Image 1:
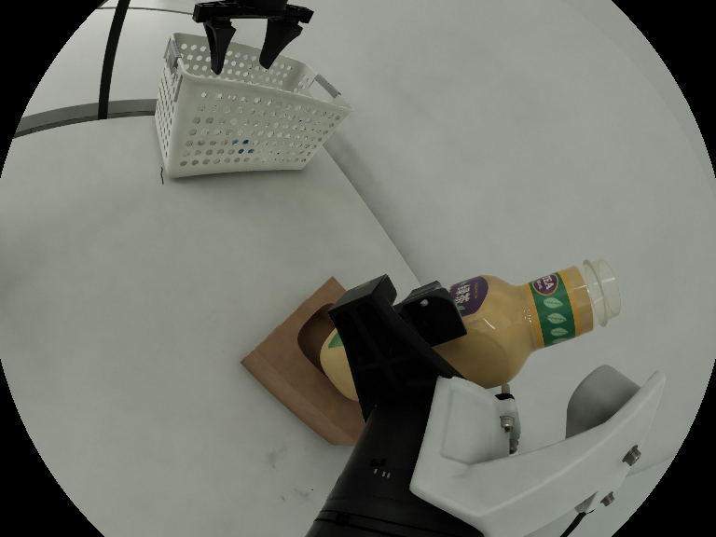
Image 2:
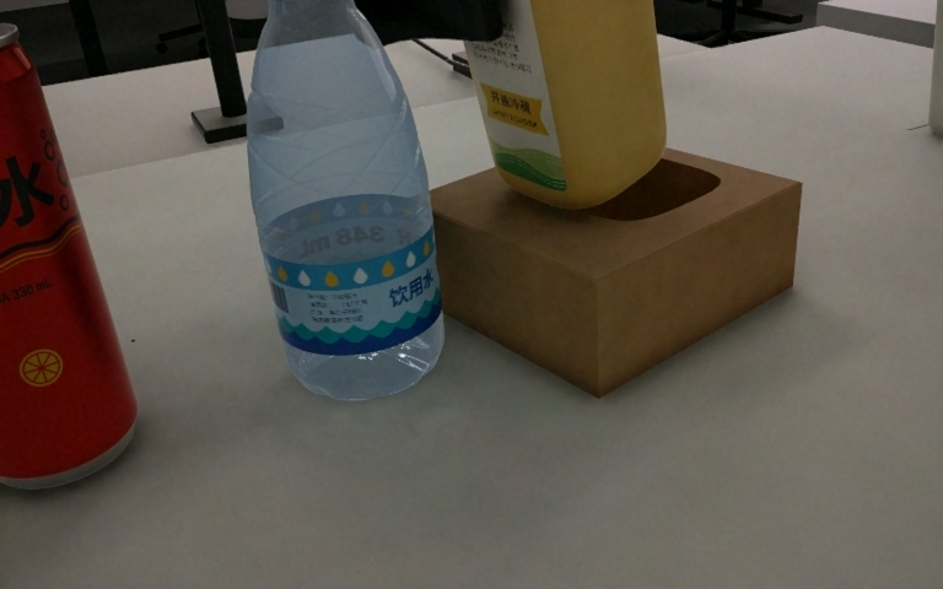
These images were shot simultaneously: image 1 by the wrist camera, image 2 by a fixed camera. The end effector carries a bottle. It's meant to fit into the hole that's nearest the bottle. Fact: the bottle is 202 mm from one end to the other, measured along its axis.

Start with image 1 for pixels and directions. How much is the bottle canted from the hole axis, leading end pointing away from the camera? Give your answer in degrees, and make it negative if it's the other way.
-8
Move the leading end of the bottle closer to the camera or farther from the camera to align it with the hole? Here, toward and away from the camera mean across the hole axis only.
Farther
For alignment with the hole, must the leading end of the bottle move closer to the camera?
No
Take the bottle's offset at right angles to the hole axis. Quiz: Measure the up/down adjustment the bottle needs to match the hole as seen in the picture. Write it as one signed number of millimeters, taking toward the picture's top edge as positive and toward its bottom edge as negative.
+17.5 mm
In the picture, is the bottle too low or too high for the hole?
It's too low in the picture.
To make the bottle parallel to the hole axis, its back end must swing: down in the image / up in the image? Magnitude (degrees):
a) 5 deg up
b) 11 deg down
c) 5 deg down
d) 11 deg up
d
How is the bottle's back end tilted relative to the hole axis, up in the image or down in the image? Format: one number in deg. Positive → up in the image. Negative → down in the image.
-11
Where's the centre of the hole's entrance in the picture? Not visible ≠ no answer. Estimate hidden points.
(337, 342)
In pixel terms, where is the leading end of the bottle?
(348, 359)
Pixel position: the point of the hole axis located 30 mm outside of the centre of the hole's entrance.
(357, 332)
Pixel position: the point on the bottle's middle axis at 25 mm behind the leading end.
(371, 356)
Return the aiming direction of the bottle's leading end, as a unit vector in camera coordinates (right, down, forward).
[-0.76, 0.33, 0.56]
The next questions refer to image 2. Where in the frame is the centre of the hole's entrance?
(625, 183)
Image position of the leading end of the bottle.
(582, 166)
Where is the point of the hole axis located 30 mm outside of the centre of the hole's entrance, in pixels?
(625, 115)
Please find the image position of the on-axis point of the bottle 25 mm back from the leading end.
(573, 114)
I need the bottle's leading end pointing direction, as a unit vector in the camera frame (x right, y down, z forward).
[0.23, 0.76, 0.61]
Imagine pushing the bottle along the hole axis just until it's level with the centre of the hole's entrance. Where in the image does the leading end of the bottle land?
(583, 187)
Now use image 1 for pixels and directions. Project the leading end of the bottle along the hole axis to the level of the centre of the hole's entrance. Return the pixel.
(342, 362)
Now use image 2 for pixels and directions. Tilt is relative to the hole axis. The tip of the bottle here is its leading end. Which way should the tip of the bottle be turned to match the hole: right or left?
Left
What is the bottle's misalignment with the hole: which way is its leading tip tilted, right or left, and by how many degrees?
Right, 7 degrees
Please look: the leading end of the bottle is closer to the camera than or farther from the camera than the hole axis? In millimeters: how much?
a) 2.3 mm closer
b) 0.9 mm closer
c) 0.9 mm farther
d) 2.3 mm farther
a
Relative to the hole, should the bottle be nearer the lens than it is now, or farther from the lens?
Farther
